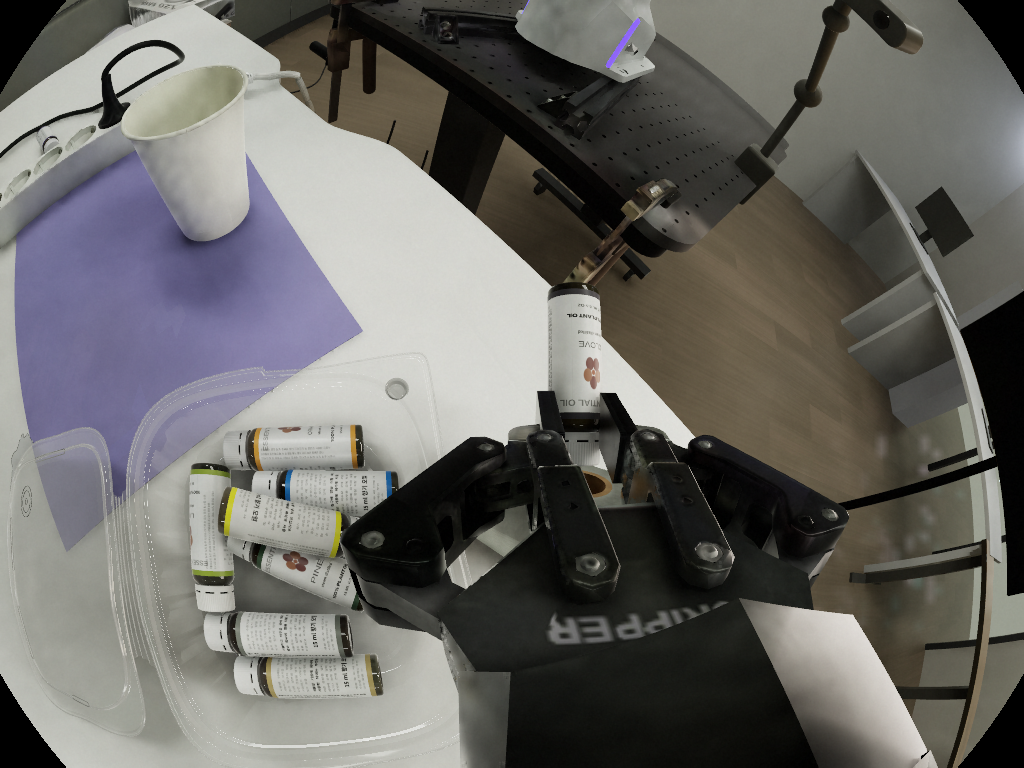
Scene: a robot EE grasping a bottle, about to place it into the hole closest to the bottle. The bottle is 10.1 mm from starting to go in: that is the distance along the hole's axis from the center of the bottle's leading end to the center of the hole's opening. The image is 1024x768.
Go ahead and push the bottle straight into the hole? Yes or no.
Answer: No. Swing the bottle's tail end 8 degrees right and 18 degrees towards the camera, pivoting on its leading end. Shift the bottle 3.0 mm right and 4.9 mm away from the camera. Then slide it straight in.
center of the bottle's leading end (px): (574, 464)
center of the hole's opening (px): (578, 482)
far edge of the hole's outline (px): (580, 472)
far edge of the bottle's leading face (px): (576, 463)
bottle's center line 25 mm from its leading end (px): (575, 406)
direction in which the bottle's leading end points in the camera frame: [-0.01, 0.99, -0.14]
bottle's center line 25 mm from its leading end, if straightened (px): (582, 408)
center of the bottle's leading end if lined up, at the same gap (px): (582, 461)
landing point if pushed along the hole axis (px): (571, 486)
